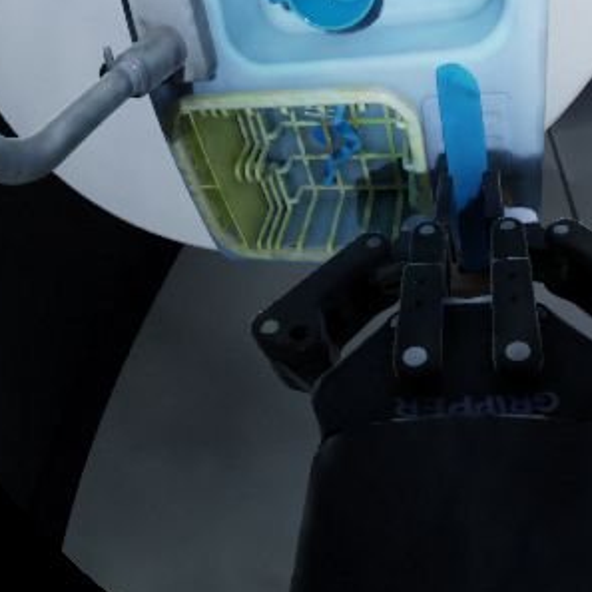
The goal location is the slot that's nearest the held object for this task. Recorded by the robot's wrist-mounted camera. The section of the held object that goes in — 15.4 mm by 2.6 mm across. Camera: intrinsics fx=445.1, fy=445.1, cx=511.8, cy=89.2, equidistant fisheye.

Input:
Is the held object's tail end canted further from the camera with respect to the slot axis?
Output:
yes

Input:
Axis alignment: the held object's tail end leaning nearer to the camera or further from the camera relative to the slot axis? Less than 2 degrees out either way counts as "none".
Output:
further

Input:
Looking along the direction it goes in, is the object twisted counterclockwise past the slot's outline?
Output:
Yes.

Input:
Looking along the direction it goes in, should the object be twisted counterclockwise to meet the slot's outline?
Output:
No.

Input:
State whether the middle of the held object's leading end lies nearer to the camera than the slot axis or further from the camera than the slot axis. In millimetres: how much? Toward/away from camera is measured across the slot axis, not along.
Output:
4.0 mm nearer

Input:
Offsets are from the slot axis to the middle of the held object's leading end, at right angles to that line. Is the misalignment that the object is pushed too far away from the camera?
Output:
No

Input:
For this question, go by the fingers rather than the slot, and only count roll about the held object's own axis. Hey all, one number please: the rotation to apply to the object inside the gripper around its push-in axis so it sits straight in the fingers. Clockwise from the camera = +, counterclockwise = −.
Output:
19°

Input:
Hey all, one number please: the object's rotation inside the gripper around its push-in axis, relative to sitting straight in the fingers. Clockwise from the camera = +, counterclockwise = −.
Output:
-19°

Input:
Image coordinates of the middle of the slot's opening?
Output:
[477, 267]

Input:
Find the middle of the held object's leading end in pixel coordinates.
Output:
[477, 269]

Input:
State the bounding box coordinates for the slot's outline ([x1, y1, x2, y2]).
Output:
[458, 261, 497, 274]

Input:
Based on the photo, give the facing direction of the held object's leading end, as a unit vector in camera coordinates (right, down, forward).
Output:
[0.06, 0.95, 0.30]

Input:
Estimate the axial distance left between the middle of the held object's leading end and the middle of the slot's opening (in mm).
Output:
2.8

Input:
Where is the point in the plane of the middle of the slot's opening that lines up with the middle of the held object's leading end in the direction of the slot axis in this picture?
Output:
[478, 273]

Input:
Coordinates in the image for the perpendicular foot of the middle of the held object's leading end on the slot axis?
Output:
[476, 264]
